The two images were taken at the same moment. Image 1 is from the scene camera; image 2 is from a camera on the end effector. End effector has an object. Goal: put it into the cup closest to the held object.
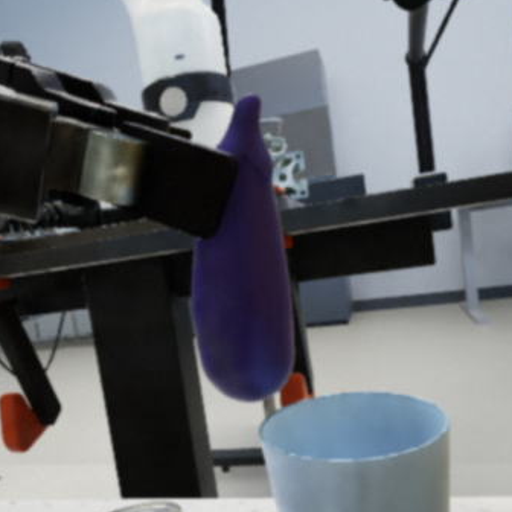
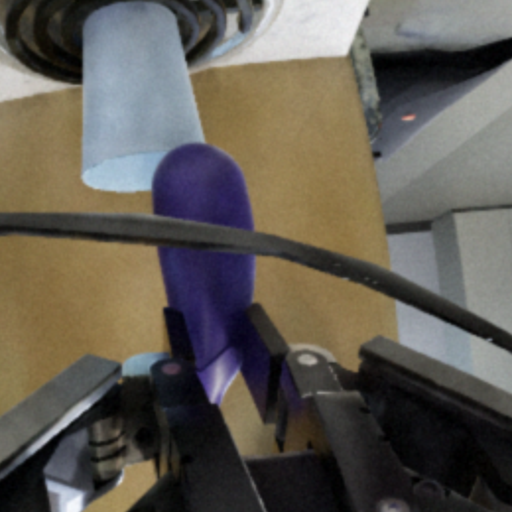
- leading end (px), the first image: [252, 399]
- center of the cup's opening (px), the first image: [349, 420]
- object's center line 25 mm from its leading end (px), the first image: [247, 321]
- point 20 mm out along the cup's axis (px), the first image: [340, 346]
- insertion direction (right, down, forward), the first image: [0.15, 0.98, 0.11]
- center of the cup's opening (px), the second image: [146, 173]
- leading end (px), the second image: [192, 143]
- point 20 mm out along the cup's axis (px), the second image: [151, 225]
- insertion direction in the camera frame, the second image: [-0.09, -0.99, 0.10]
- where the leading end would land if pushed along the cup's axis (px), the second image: [191, 140]
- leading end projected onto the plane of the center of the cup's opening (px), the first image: [252, 403]
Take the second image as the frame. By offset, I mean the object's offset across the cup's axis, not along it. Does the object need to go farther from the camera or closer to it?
Farther from the camera, by 31 mm.
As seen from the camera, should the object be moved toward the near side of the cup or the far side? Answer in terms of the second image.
far
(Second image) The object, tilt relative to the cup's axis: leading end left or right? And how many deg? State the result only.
0 deg
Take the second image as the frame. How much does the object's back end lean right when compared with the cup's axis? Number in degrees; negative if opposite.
0
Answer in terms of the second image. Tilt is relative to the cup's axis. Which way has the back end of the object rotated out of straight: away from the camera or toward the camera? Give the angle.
Away from the camera, 5°
